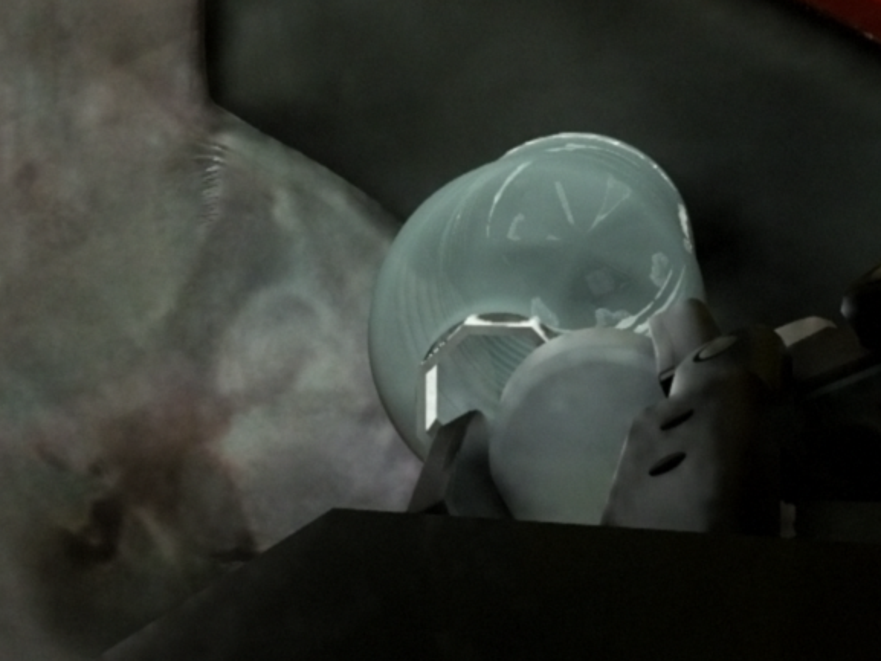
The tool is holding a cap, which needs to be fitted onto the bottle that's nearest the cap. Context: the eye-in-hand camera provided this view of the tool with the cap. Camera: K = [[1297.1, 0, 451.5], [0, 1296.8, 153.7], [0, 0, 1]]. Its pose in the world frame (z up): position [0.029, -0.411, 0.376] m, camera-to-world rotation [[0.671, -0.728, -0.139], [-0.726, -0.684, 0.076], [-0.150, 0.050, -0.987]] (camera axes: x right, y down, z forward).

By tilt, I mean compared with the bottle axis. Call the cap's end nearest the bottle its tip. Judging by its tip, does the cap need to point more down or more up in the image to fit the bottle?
down
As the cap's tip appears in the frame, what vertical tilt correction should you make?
Tip tilted down
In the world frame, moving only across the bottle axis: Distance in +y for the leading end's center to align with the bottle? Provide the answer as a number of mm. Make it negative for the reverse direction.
12
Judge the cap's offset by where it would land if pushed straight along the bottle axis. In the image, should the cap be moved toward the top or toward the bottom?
Top
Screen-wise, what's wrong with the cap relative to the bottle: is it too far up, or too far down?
It's too far down on the screen.
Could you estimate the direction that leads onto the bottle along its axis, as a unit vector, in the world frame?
[0.00, 0.00, -1.00]
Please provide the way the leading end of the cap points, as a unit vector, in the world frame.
[0.01, 0.05, -1.00]
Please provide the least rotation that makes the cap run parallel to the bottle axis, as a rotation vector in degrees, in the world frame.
[-3, 1, 0]
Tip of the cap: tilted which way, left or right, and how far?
2° to the left
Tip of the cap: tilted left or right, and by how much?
Left by 2°
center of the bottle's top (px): (497, 406)
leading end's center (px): (604, 433)
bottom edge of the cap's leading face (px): (603, 539)
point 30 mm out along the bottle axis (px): (467, 468)
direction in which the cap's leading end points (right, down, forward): [0.12, -0.09, 0.99]
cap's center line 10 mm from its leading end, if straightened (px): (601, 453)
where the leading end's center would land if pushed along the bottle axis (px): (605, 425)
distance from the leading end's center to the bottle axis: 15 mm
